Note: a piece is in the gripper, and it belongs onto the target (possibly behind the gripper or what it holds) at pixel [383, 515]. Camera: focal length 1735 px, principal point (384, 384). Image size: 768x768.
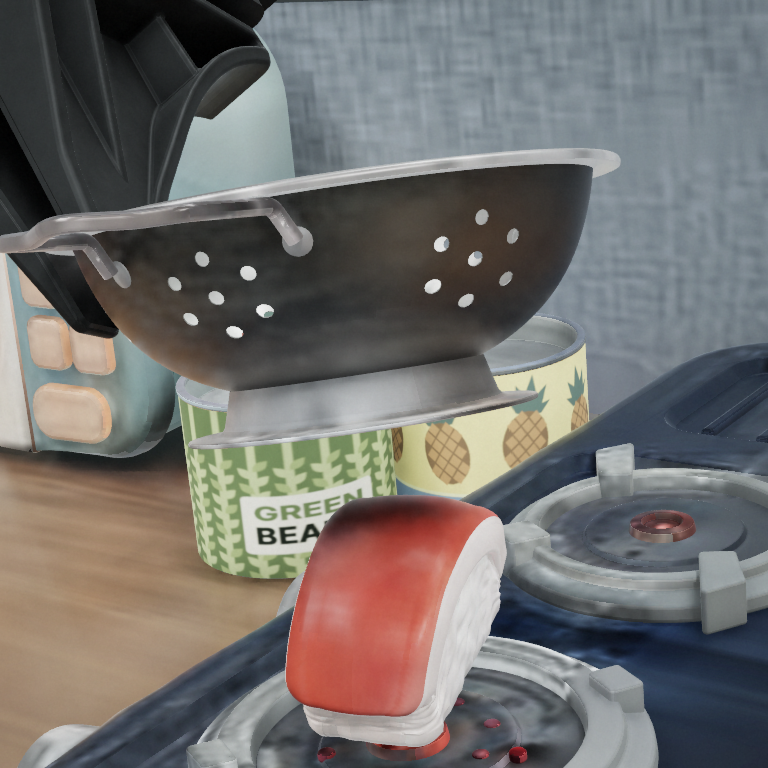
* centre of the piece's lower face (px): (364, 423)
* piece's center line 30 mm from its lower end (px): (338, 250)
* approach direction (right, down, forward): [0.09, 0.95, 0.31]
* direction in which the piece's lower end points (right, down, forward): [0.15, 0.99, 0.03]
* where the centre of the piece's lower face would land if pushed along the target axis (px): (375, 531)
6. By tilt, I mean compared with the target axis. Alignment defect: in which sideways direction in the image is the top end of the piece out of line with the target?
Left
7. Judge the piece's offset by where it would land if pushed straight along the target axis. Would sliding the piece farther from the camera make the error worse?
No
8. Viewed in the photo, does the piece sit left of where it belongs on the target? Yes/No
Yes
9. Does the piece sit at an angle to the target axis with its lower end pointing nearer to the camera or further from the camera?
nearer
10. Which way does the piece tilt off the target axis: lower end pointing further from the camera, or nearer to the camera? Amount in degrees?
nearer, 16°
